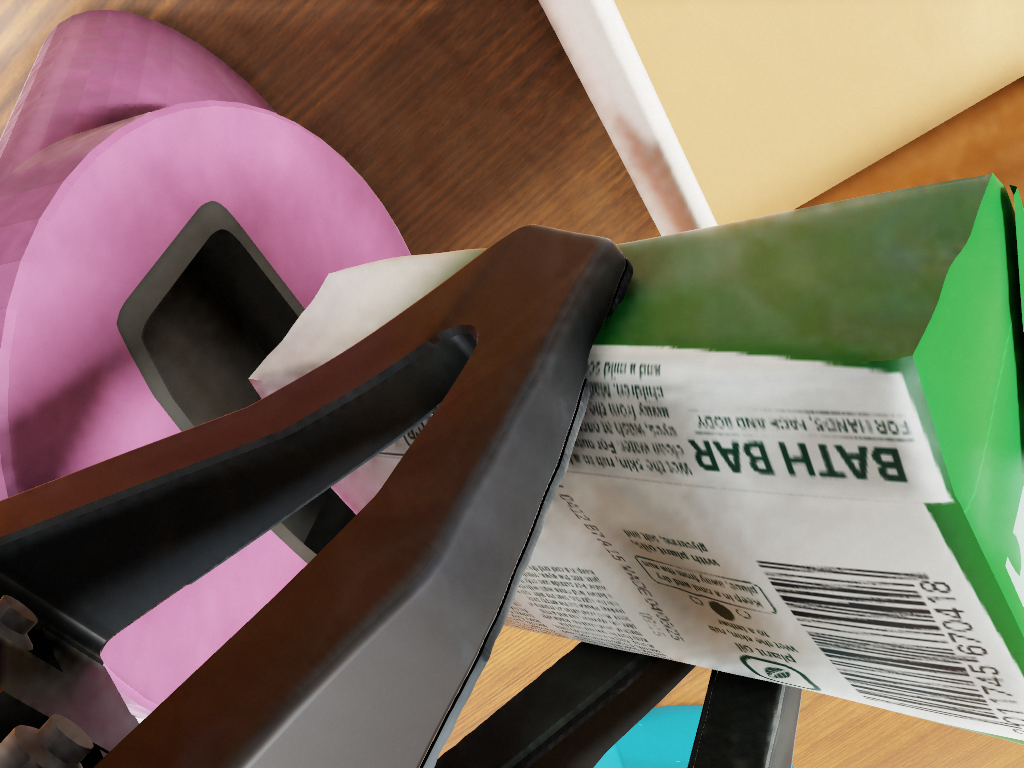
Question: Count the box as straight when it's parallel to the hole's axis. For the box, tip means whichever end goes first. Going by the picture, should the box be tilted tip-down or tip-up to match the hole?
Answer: tip-down

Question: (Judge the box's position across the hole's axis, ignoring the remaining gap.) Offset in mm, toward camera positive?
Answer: 3.1 mm

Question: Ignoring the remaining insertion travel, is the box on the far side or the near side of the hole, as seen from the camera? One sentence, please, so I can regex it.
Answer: It is on the near side.

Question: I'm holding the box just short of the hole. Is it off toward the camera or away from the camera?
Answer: It's off toward the camera.

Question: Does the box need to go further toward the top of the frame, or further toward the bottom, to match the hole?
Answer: Further toward the top

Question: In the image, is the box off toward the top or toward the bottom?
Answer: Bottom

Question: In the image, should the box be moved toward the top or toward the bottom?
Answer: Top

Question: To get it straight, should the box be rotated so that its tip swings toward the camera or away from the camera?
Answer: Toward the camera

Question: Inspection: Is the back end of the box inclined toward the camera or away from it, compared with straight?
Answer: The back end is inclined 14.9° toward the camera.

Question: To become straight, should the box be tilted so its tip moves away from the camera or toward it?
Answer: It should be tilted so its tip moves toward the camera.
